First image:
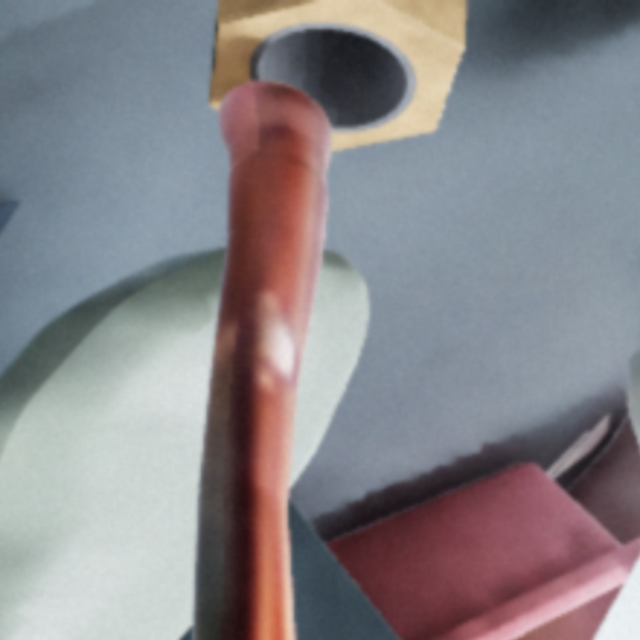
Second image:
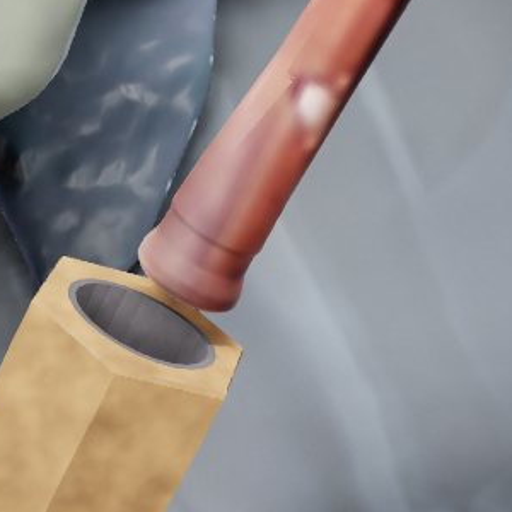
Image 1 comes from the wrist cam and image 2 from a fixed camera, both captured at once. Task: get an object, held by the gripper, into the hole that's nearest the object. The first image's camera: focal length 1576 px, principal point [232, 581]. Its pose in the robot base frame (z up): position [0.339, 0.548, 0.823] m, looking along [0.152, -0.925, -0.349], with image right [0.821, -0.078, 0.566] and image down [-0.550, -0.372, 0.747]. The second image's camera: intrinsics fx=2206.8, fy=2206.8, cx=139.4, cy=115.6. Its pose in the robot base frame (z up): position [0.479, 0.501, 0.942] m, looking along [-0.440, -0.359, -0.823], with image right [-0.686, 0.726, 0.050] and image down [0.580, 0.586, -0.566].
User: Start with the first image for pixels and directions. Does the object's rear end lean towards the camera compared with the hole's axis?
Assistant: yes

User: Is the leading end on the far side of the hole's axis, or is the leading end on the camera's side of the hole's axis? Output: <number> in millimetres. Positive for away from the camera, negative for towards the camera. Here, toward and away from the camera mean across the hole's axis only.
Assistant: +0.2

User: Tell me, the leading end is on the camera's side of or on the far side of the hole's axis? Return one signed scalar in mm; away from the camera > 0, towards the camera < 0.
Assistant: +0.2

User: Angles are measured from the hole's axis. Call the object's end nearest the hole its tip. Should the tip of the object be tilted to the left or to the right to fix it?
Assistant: The tip should be tilted to the right.

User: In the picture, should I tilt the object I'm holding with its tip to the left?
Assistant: No

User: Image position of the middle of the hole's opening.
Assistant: [331, 80]

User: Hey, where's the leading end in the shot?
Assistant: [275, 113]

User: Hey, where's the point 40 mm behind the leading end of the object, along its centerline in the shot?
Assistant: [257, 523]

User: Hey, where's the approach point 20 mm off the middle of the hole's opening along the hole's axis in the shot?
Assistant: [318, 281]

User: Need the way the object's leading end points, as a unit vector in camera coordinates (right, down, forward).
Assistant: [0.05, -0.93, 0.37]

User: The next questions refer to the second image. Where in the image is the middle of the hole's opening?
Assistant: [142, 322]

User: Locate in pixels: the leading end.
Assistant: [181, 287]

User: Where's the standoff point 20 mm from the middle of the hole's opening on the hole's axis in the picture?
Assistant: [225, 157]

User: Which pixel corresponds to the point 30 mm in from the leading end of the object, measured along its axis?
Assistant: [323, 51]

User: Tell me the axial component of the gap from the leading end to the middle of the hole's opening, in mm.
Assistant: 3.6 mm

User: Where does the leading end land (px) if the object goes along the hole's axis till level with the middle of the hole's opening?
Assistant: [166, 315]

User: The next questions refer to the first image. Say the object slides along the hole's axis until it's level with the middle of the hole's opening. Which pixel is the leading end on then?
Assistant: [277, 78]

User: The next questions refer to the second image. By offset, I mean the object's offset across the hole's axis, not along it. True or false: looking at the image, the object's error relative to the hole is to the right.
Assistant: True
